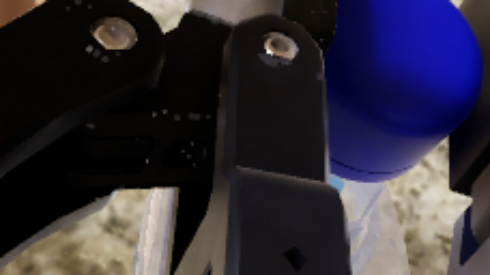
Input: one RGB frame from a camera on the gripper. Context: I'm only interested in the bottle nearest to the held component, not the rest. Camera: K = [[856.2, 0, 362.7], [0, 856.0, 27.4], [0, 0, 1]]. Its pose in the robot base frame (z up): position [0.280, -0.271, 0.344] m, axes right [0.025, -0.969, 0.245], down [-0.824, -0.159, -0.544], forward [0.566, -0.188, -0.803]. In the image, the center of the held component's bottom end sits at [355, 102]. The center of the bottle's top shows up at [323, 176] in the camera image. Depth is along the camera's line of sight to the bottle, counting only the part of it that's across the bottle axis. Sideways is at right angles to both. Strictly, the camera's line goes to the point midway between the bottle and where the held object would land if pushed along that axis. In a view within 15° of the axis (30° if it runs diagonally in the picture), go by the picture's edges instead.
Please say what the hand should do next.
Tilt the held component's rear end 7° to the left and 4° nearer to the camera, pivoting on its lower end. Shift the held component 0.0011 m to the right and 0.0021 m nearer to the camera. Then slide it straight on.
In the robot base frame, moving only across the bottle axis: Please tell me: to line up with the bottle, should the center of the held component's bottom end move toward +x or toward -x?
-x
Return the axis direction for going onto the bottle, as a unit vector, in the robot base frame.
[0.00, 0.00, -1.00]
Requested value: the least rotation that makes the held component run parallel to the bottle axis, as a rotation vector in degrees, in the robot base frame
[-8, -1, 0]
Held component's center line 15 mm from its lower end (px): [391, 57]
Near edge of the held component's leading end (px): [321, 169]
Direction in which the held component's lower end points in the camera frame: [-0.38, 0.53, 0.76]
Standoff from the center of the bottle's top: 0.0256 m
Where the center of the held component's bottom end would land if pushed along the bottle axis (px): [323, 165]
